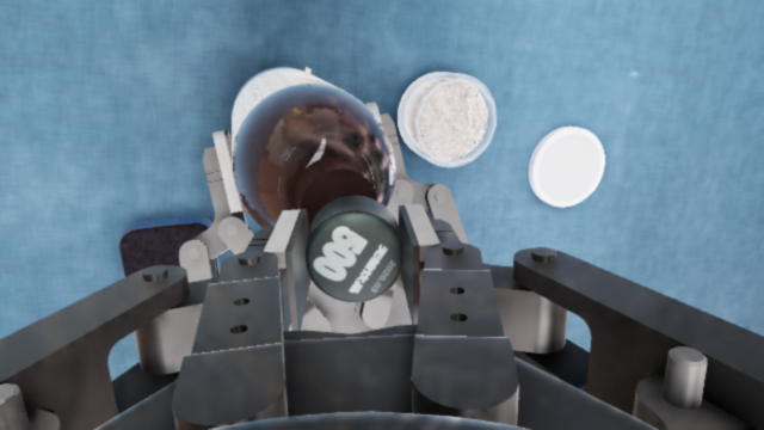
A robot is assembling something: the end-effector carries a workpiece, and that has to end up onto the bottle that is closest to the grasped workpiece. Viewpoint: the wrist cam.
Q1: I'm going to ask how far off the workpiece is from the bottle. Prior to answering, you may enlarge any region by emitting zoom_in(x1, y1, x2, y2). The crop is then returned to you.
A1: zoom_in(250, 140, 450, 340)
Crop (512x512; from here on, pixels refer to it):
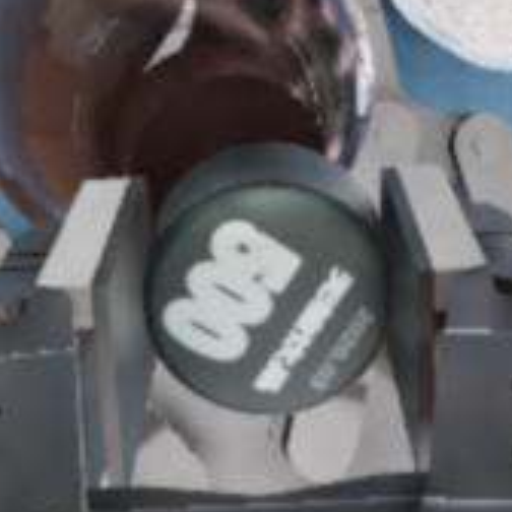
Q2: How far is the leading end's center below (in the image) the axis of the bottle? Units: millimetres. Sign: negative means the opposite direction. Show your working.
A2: Leading end at (268, 253), bottle at (231, 171)
Gap along the axis ≈ 5.1 mm
Pushed straight on, it lands at (259, 239)
Its miss has a component of 69.8 px toward the bottom of the picture
Scale that way ≈ 7.76 px/mm
Offset = 69.8 / 7.76 = 9.0 mm
So: 9.0
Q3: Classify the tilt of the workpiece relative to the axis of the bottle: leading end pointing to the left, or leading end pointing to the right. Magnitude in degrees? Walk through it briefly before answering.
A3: Leading end at (268, 253)
10 mm back along its center line: (268, 285)
If it were straight, that would be at (286, 283)
The difference has a component of 17.7 px to the left
At about 8.67 px/mm, that's 17.7 / 8.67 = 2.0 mm
Its back end leans asin(2.0 / 10) = 12° that way, so its leading end points to the right
So: Right, 12 deg
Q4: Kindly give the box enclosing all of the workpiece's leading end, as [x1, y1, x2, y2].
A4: [151, 142, 383, 358]
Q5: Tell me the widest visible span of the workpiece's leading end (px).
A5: 233 px
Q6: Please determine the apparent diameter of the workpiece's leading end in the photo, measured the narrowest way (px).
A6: 215 px
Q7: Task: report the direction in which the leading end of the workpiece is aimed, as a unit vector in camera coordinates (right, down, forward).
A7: [-0.05, -0.32, 0.94]
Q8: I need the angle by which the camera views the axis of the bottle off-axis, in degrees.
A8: 20 deg
